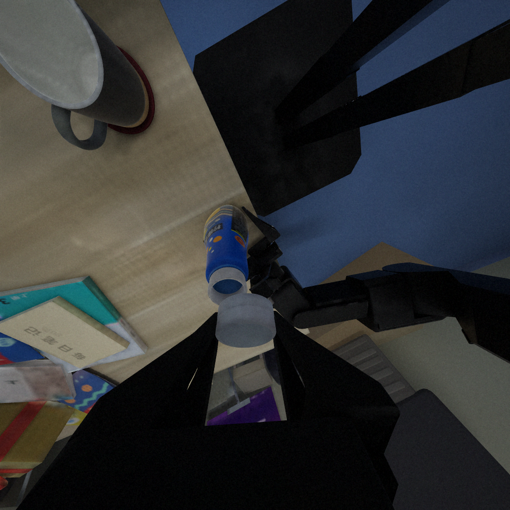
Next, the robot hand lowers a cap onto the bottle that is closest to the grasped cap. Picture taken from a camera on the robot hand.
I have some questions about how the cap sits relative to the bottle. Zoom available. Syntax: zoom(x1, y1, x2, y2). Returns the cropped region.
zoom(170, 220, 300, 350)
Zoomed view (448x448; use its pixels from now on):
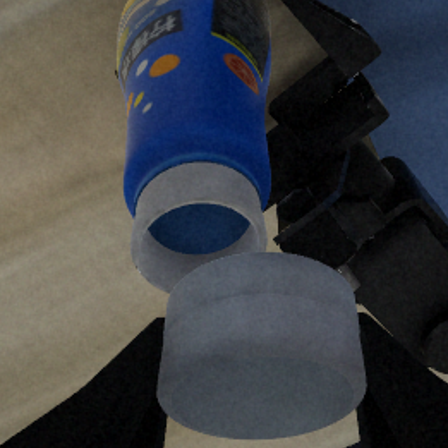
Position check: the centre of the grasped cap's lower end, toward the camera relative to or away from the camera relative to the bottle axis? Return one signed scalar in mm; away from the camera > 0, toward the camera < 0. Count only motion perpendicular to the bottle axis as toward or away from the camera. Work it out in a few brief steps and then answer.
Leading end at [262, 307], bottle at [200, 250]
Gap along the axis ≈ 24.2 mm
Pushed straight on, it lands at [251, 235]
Its miss has a component of 9.5 px toward the camera
Scale that way ≈ 2.96 px/mm
Offset = 9.5 / 2.96 = 3.2 mm
Answer: -3.2
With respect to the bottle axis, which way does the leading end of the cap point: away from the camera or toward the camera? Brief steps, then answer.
If it were straight, the cap would be seen about 48° from end-on
It's seen about 59° from end-on
Its rear end leans 59 - 48 = 11° away from the camera, so its leading end points toward the camera
Answer: toward
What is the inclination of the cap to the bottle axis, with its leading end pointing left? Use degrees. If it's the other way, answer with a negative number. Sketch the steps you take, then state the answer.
Leading end at [262, 307]
20 mm back along its center line: [263, 401]
If it were straight, that would be at [274, 389]
The difference has a component of 11.6 px left
At about 5.27 px/mm, that's 11.6 / 5.27 = 2.2 mm
Its rear end leans asin(2.2 / 20) = 6° that way, so its leading end points right
Answer: -6
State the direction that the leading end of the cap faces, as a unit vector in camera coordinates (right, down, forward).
[-0.05, -0.64, 0.77]
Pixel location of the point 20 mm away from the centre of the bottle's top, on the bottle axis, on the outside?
[201, 310]
